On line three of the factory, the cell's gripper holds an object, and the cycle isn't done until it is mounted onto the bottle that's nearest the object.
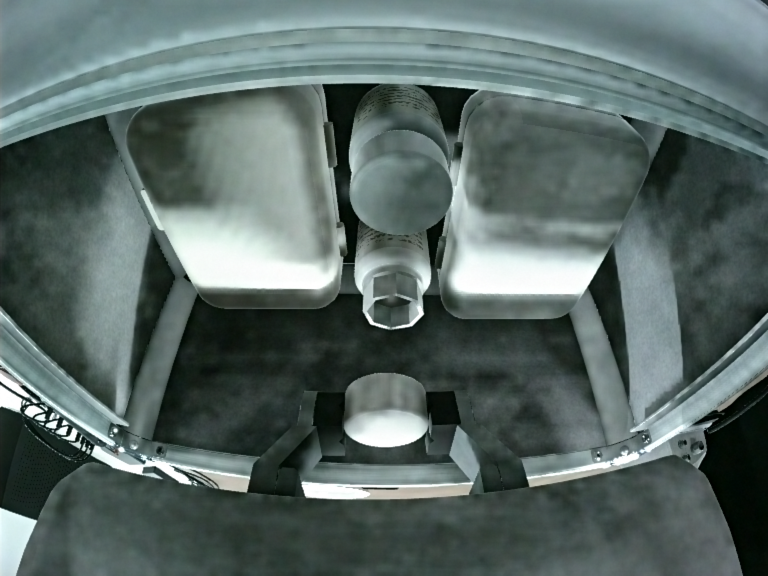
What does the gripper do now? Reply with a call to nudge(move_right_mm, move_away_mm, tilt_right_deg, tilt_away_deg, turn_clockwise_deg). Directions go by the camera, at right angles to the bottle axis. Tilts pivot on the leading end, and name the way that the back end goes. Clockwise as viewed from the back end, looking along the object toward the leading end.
nudge(3.2, -7.1, -1, 9, 0)

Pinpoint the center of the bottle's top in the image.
(393, 312)

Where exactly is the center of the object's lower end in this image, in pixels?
(385, 396)

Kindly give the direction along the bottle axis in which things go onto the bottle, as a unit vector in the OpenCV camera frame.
[0.00, -0.76, 0.65]

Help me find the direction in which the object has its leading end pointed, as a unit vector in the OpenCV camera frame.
[-0.01, -0.65, 0.76]

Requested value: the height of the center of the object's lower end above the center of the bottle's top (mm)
33.0 mm

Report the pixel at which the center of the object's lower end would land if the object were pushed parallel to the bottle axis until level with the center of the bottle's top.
(385, 322)

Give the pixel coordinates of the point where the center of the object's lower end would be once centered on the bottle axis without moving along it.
(394, 387)

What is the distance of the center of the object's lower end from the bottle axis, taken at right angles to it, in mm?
7.8 mm
